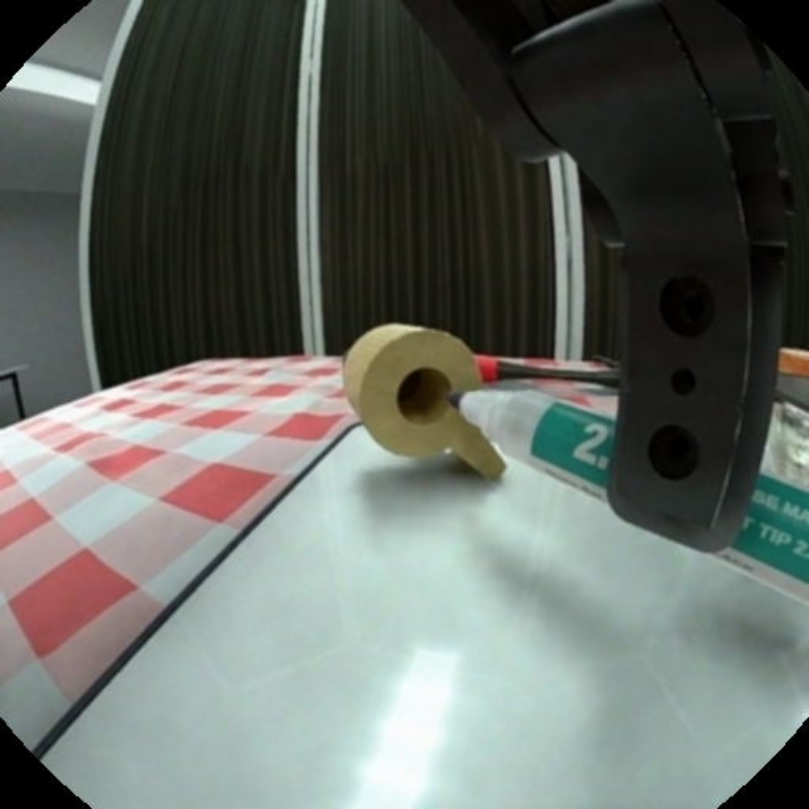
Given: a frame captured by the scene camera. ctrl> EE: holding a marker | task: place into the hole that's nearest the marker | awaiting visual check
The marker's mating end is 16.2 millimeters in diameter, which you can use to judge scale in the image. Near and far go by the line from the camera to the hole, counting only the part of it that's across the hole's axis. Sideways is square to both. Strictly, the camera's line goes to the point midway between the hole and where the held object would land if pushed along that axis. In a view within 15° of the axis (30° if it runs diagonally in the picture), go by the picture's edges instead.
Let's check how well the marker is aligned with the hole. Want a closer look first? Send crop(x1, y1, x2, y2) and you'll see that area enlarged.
crop(340, 190, 700, 550)
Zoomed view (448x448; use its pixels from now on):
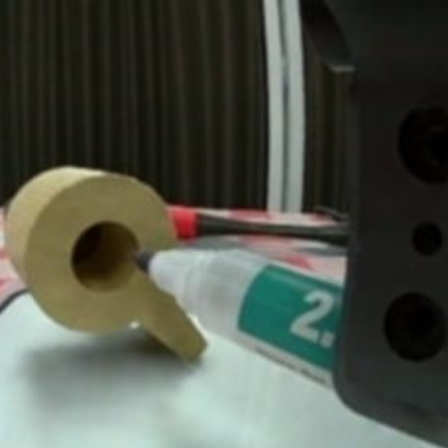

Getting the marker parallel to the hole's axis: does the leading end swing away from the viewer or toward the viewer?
away

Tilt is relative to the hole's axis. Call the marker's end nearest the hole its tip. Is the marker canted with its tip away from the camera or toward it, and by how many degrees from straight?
Tip toward the camera, 13°

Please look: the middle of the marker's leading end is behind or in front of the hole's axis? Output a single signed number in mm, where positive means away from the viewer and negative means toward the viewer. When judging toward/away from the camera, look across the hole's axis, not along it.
0.6

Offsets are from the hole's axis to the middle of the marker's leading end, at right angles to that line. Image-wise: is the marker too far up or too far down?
Too far up

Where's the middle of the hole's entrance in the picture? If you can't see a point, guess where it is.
(106, 257)

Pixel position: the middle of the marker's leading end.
(134, 256)

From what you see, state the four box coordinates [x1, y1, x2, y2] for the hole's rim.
[70, 220, 139, 292]

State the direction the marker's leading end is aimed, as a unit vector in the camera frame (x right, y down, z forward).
[-0.53, -0.26, 0.81]

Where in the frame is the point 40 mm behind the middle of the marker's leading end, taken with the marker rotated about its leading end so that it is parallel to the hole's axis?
(246, 319)

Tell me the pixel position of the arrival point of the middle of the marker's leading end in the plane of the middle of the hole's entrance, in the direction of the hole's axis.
(115, 246)

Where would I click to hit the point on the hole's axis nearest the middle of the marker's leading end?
(124, 269)
